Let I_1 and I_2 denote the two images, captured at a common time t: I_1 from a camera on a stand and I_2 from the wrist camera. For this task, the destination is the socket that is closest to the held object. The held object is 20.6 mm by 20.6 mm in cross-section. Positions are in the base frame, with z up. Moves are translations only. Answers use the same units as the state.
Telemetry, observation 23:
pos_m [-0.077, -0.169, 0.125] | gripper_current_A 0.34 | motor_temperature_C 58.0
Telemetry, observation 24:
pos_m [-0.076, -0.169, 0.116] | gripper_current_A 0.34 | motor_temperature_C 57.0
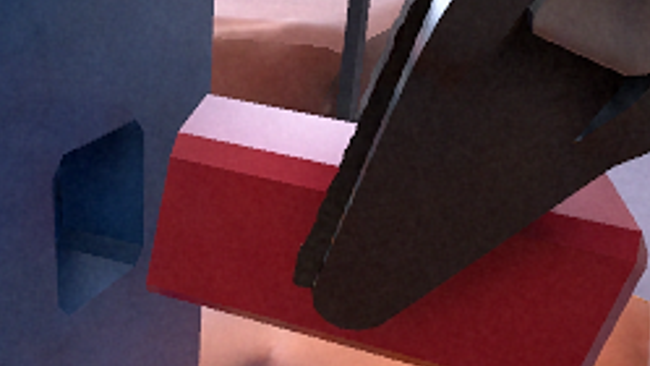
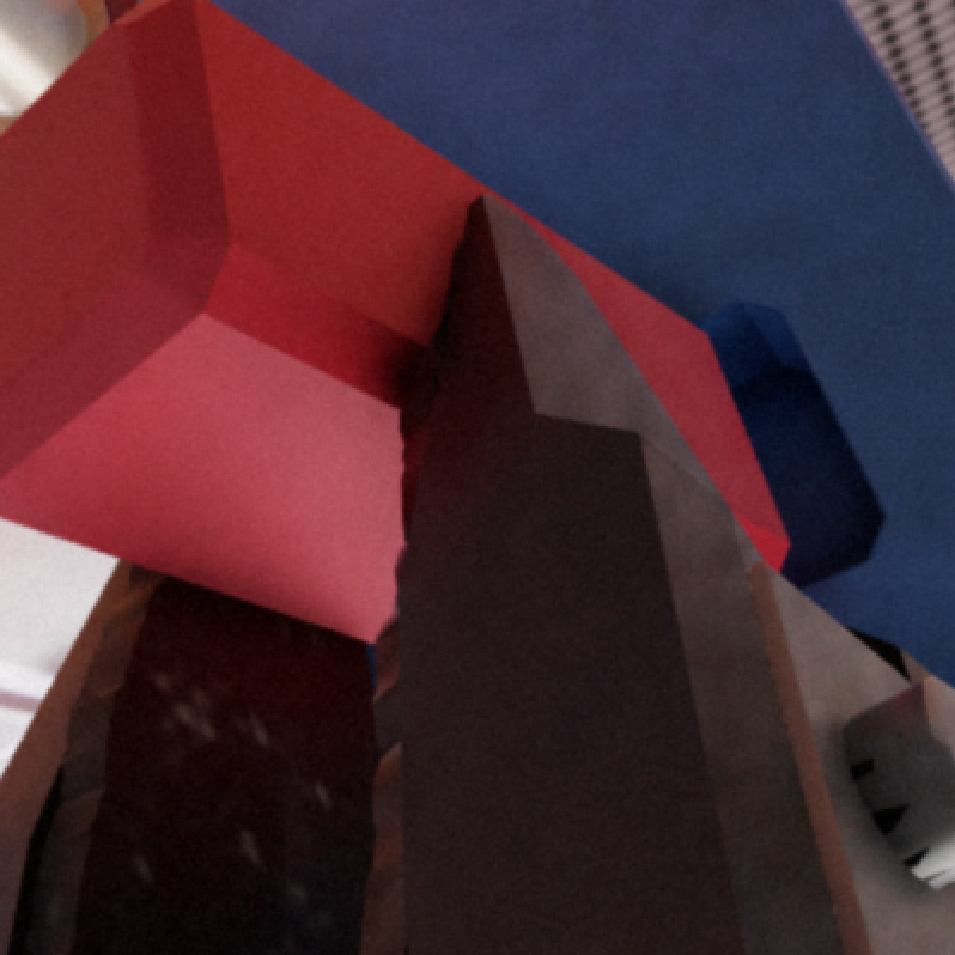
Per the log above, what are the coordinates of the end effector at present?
[-0.076, -0.169, 0.116]
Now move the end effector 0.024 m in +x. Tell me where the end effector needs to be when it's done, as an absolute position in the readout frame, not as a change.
[-0.052, -0.169, 0.116]
